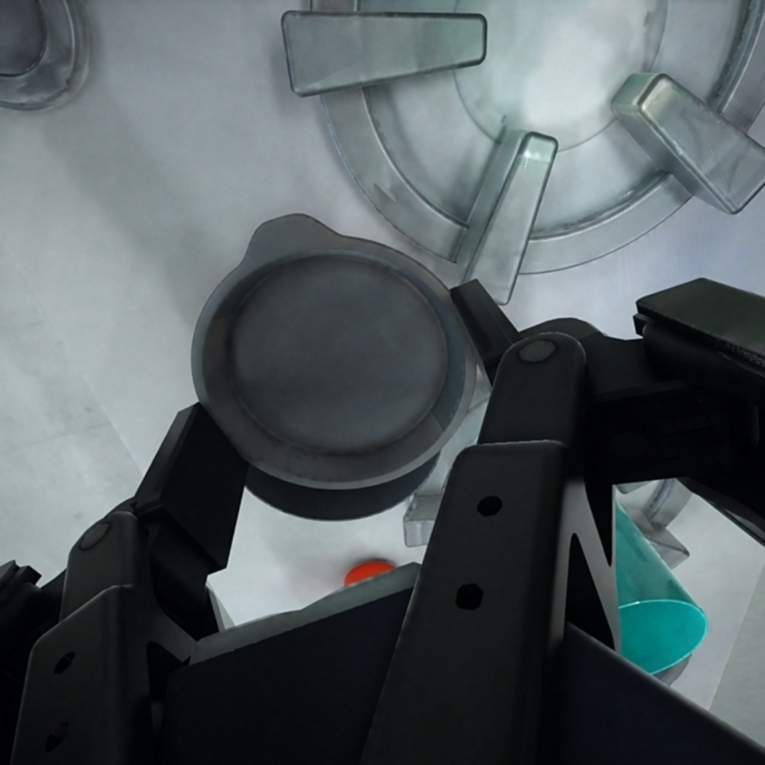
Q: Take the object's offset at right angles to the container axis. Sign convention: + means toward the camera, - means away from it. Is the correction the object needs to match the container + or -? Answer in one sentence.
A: The correction is -.
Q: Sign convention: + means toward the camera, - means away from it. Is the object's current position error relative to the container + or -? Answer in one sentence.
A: The error is +.
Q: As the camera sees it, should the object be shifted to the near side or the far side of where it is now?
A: the far side
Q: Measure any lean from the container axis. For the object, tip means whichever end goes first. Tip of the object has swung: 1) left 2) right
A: 2
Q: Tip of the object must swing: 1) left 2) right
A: 1
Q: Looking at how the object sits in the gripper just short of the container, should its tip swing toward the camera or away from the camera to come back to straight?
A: Its tip should swing 3° toward the camera.
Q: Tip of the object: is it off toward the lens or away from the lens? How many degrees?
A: Away from the lens, 3°
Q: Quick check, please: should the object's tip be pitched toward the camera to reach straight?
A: Yes
